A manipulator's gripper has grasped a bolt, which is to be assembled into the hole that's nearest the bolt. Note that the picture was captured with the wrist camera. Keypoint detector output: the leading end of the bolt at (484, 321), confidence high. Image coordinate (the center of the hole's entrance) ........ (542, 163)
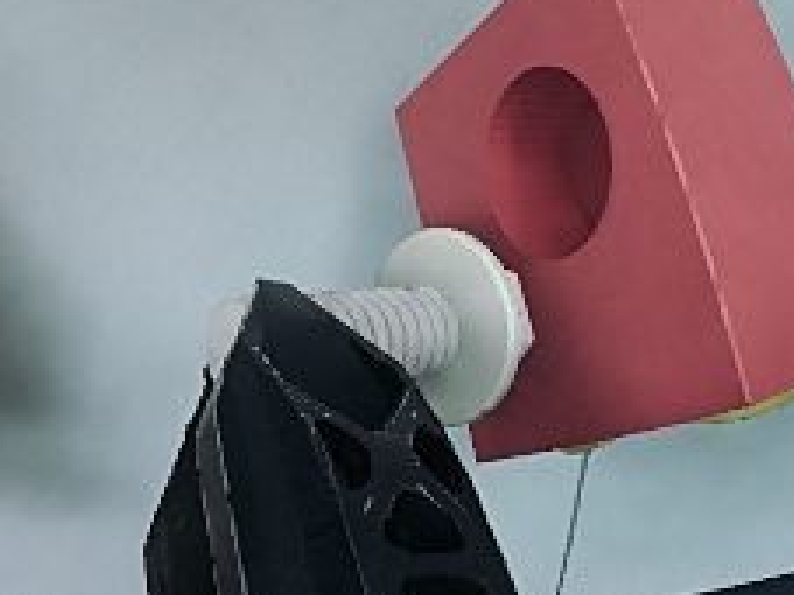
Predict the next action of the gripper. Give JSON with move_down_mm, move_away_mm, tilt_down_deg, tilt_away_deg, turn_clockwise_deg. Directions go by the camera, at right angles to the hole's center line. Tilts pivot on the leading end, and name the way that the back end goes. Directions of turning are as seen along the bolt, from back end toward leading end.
{"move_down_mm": -27.8, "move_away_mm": -7.1, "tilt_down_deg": 2, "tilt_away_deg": 14, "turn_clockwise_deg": 0}
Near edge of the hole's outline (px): (610, 147)
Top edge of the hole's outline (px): (531, 67)
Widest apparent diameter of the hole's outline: 195 px
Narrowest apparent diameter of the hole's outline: 126 px
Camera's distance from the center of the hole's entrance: 14.7 cm
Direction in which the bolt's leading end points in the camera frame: [0.75, 0.07, 0.65]
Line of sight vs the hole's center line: 49°
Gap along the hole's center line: 11.1 mm
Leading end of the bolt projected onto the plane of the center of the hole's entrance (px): (531, 314)
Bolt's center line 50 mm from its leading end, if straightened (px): (217, 357)
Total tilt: 14°
